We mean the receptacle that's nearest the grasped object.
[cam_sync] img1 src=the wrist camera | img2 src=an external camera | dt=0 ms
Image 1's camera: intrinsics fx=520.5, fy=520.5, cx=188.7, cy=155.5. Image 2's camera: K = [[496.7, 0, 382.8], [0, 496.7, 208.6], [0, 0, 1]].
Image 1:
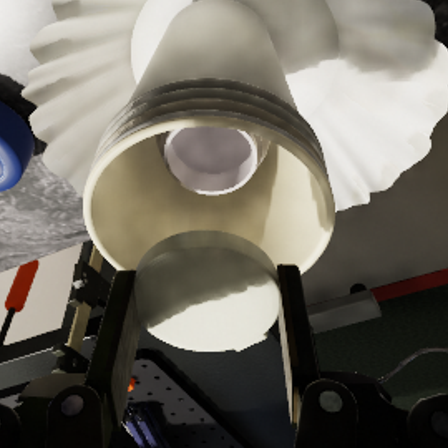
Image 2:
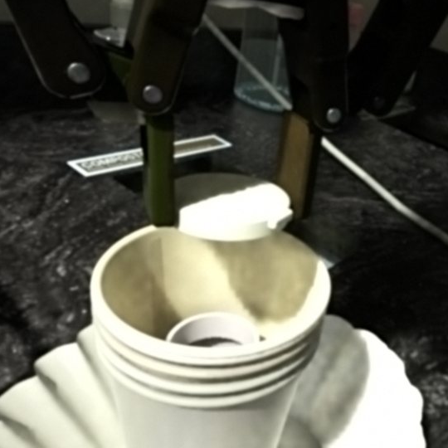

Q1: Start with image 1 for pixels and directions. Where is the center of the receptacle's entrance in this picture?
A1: [206, 223]
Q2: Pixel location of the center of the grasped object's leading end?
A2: [206, 284]
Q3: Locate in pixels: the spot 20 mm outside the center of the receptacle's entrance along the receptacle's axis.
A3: [205, 268]
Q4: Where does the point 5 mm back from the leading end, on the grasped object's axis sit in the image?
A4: [206, 297]
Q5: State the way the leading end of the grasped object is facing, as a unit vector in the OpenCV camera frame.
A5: [0.05, -0.53, 0.85]
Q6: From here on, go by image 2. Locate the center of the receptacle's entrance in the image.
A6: [219, 273]
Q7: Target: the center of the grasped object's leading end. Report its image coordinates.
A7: [227, 213]
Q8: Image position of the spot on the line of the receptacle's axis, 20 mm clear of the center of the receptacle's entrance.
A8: [224, 228]
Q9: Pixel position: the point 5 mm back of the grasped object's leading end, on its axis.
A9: [228, 200]
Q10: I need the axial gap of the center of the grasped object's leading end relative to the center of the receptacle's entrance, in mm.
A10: 26.3 mm
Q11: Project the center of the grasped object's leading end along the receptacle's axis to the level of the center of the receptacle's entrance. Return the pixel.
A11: [221, 272]
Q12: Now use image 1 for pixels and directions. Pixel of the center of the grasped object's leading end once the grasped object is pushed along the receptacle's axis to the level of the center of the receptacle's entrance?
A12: [208, 222]
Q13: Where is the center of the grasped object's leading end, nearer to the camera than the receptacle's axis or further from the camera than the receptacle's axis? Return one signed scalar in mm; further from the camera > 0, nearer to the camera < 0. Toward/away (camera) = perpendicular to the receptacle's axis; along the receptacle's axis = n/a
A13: -0.3
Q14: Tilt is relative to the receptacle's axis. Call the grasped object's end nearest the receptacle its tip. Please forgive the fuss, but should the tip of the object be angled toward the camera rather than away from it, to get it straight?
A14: Yes
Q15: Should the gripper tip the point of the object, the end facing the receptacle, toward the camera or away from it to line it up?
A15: Toward the camera
